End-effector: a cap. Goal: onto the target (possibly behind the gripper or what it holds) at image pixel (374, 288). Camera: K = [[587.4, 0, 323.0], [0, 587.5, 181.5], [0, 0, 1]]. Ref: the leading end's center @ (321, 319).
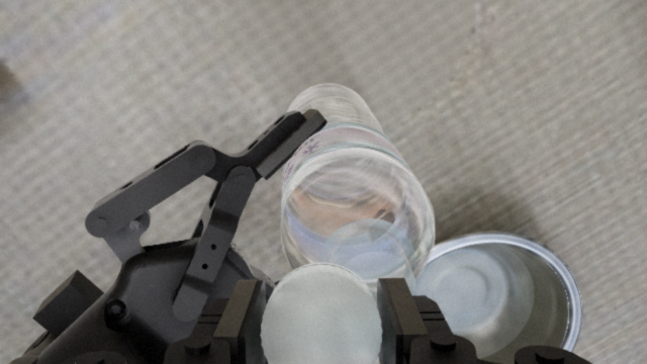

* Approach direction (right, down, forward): [-0.06, -0.32, 0.95]
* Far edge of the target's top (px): (381, 324)

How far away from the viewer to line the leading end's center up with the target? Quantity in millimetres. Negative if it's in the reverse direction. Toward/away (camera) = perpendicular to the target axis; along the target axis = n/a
4

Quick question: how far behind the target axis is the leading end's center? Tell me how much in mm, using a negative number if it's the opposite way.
-4
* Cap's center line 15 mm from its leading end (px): (320, 333)
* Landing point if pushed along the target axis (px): (318, 288)

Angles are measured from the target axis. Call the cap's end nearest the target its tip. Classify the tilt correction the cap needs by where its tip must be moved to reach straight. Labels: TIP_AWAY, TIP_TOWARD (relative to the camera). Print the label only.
TIP_TOWARD

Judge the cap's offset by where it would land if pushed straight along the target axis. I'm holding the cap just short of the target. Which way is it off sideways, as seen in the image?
Left.

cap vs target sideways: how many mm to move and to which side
16 mm, right
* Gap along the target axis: 17 mm
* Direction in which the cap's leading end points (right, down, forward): [0.02, 0.02, 1.00]

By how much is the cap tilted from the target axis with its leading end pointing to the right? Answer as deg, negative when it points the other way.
1
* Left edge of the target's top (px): (333, 297)
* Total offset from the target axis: 17 mm
